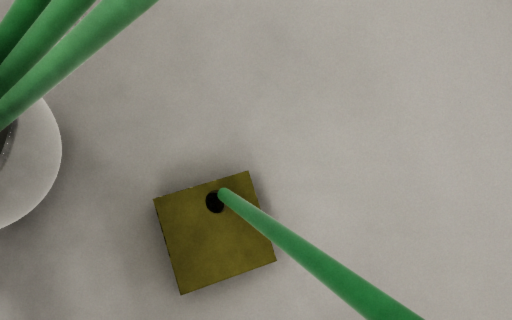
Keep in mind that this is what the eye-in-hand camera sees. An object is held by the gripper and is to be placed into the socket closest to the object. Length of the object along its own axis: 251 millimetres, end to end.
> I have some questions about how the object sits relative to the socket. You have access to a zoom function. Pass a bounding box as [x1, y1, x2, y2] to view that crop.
[170, 160, 270, 260]
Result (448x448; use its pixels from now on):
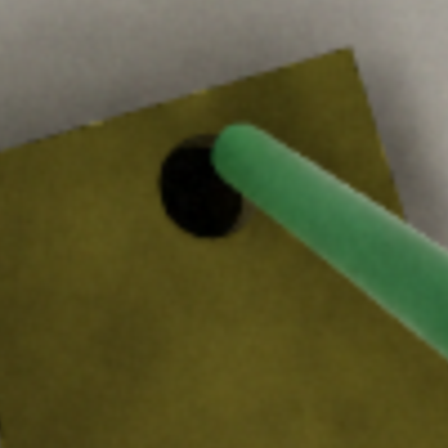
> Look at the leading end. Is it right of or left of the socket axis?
Right
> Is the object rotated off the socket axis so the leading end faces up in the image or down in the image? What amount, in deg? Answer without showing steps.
Up, 15°
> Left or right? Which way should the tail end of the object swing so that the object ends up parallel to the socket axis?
Left
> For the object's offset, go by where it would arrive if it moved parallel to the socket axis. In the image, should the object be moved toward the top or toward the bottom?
Bottom
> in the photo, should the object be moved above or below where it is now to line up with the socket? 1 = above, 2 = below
2
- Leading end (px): [241, 154]
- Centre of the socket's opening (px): [209, 186]
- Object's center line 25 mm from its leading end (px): [297, 196]
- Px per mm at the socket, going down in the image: 7.9
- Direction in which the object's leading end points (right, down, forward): [-0.33, -0.11, 0.94]
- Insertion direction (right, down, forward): [-0.19, 0.16, 0.97]
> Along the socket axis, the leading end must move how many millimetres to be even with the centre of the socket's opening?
Can't tell exactly when looking along the axis: about 0 to 20 mm. A side view would help.
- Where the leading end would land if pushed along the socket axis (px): [238, 156]
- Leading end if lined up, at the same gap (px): [212, 184]
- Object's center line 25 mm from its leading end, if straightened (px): [267, 136]
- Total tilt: 17°
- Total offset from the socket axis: 5 mm
